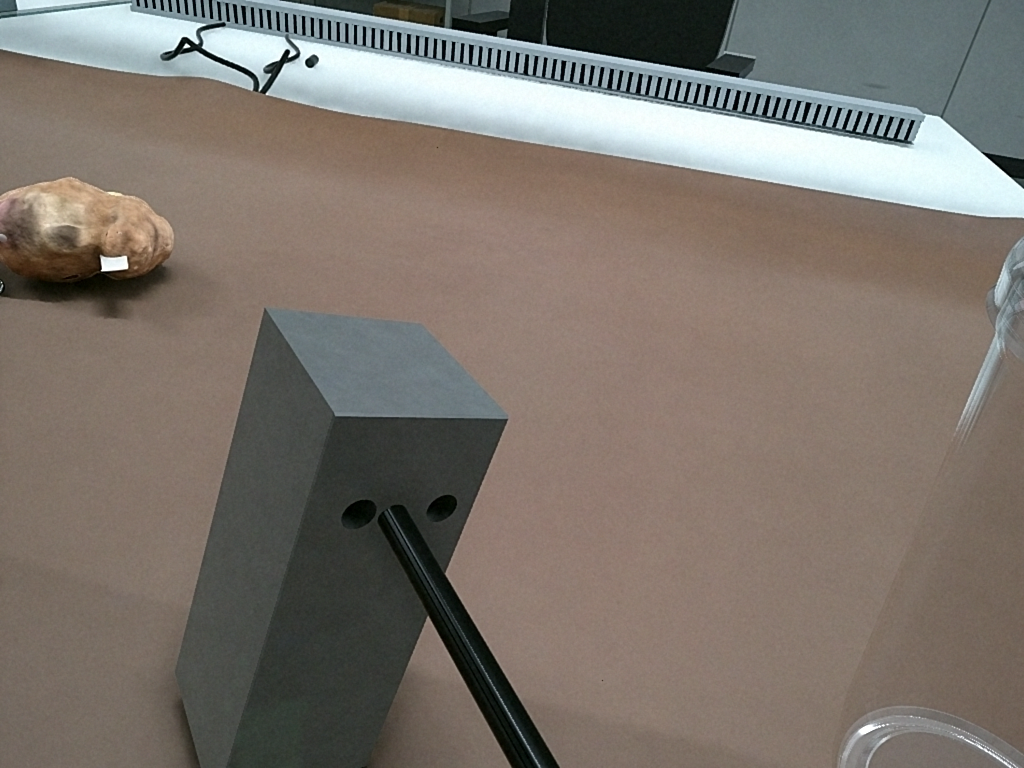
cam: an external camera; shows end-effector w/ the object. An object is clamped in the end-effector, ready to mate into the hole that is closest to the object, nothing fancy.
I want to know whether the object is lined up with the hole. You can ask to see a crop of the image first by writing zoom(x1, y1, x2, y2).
zoom(300, 430, 500, 630)
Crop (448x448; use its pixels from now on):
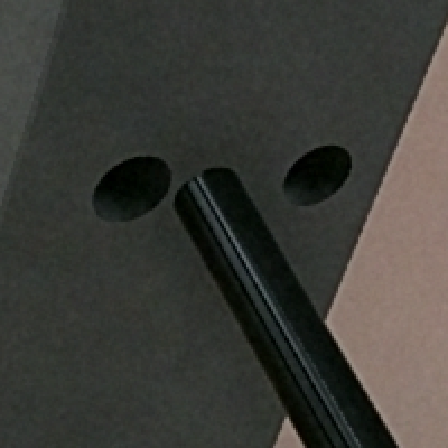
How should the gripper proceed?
Swing the object's tail end 2° right and 4° towards the camera, pivoting on its leading end. Shift the object 5 mm left and 1 mm away from the camera. Then guide it straight in.
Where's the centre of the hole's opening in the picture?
(132, 189)
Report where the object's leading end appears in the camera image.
(206, 193)
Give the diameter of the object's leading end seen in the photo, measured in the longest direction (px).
72 px
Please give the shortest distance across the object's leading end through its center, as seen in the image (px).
43 px
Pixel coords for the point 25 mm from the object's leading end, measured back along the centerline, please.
(343, 433)
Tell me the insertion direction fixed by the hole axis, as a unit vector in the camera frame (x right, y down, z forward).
[-0.52, -0.51, 0.69]
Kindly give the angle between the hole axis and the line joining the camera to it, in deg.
47°
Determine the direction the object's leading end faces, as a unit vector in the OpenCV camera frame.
[-0.50, -0.58, 0.65]
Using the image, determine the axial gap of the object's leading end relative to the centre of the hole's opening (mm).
6 mm
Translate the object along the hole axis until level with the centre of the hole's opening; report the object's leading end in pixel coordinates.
(177, 147)
